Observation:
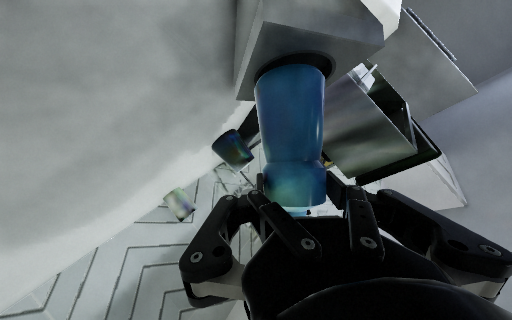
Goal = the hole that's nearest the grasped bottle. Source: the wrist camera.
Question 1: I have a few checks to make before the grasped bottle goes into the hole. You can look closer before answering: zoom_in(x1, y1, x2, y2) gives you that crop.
zoom_in(120, 0, 400, 280)
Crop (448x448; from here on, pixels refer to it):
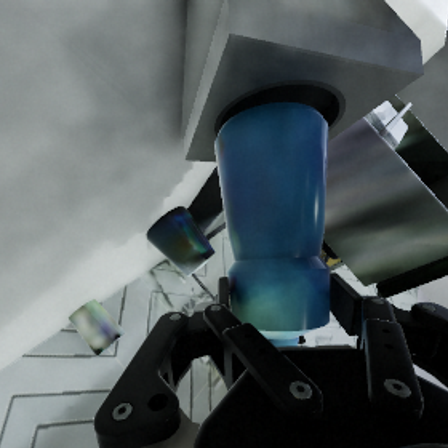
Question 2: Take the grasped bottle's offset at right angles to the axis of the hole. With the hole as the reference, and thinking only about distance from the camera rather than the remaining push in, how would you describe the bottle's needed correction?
Closer to the camera
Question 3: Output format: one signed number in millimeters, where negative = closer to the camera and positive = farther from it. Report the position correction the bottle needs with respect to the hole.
-5.1
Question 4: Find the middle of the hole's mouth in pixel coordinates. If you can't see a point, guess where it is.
(276, 125)
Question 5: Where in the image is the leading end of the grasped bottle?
(268, 134)
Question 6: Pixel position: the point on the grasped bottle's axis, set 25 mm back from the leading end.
(270, 171)
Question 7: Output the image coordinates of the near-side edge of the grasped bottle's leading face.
(265, 102)
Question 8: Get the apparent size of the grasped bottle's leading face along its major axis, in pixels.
108
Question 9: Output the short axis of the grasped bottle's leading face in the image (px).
52
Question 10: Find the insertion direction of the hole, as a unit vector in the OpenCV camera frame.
[-0.06, -1.00, 0.04]
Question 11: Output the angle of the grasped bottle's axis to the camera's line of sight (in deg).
63.4
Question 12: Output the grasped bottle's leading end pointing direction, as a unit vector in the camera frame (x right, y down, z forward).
[-0.05, -1.00, 0.03]
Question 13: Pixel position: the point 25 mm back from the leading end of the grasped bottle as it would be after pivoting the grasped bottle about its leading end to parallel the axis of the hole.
(271, 171)
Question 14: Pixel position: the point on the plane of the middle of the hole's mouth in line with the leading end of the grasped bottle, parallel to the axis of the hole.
(268, 131)
